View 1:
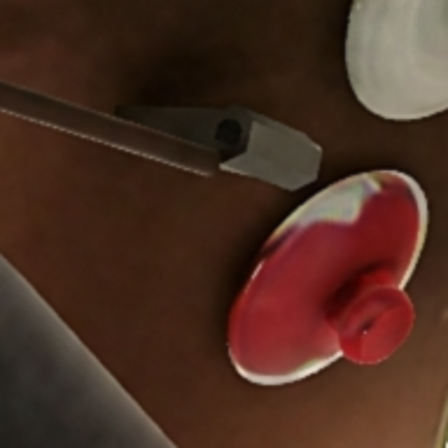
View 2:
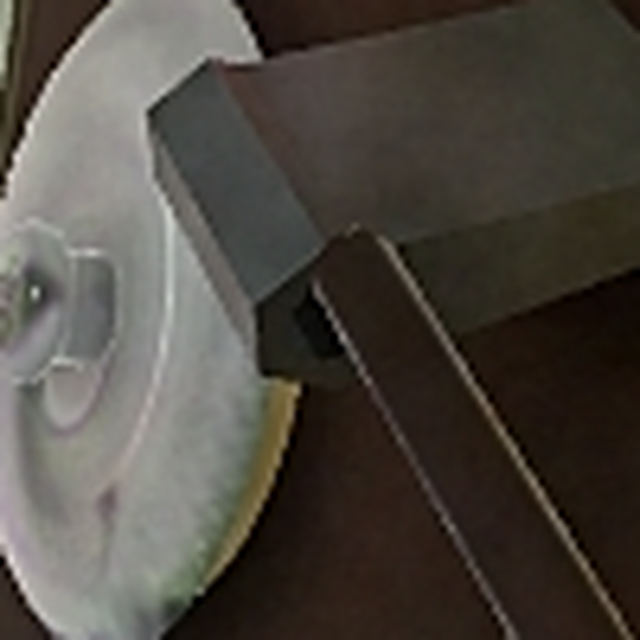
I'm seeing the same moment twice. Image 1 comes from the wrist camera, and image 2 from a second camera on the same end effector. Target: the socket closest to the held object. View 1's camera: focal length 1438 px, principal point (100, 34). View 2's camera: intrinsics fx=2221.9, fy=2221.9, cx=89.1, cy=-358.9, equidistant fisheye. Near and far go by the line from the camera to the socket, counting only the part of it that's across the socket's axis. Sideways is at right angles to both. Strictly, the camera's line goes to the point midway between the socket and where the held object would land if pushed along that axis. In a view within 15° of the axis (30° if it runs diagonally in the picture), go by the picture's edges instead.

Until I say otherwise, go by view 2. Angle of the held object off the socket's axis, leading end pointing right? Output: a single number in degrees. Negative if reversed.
2
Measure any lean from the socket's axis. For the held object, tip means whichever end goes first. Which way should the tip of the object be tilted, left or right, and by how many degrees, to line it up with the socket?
Left, 2 degrees
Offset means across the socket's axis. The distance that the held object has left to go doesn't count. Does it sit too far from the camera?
No.
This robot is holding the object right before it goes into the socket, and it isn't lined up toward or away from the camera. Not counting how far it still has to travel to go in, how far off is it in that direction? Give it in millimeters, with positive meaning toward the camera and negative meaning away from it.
+7 mm
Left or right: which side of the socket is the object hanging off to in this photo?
right
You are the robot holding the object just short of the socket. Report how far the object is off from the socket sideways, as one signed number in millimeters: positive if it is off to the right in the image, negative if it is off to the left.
+3 mm
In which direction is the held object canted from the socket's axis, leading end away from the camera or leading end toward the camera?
Away
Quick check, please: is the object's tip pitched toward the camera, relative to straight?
No
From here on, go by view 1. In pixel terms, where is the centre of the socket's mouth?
(228, 133)
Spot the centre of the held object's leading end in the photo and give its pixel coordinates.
(214, 163)
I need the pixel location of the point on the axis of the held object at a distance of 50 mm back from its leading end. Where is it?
(78, 120)
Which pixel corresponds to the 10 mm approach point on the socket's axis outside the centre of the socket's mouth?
(202, 123)
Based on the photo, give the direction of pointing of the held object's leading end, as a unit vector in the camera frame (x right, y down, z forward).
[0.62, 0.24, 0.75]
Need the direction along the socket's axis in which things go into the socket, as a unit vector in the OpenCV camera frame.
[0.64, 0.28, 0.71]
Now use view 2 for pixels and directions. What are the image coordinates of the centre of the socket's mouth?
(334, 320)
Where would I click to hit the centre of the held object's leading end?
(343, 251)
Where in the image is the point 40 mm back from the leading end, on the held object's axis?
(539, 591)
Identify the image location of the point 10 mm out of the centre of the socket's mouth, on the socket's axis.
(380, 396)
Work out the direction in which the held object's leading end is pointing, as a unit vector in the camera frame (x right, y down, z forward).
[-0.20, -0.29, 0.93]
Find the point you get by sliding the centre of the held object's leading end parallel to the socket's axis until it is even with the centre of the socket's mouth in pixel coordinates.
(336, 239)
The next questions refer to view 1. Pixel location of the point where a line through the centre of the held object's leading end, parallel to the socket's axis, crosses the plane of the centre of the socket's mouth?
(218, 165)
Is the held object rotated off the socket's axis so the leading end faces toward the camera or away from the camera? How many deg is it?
Away, 3 degrees
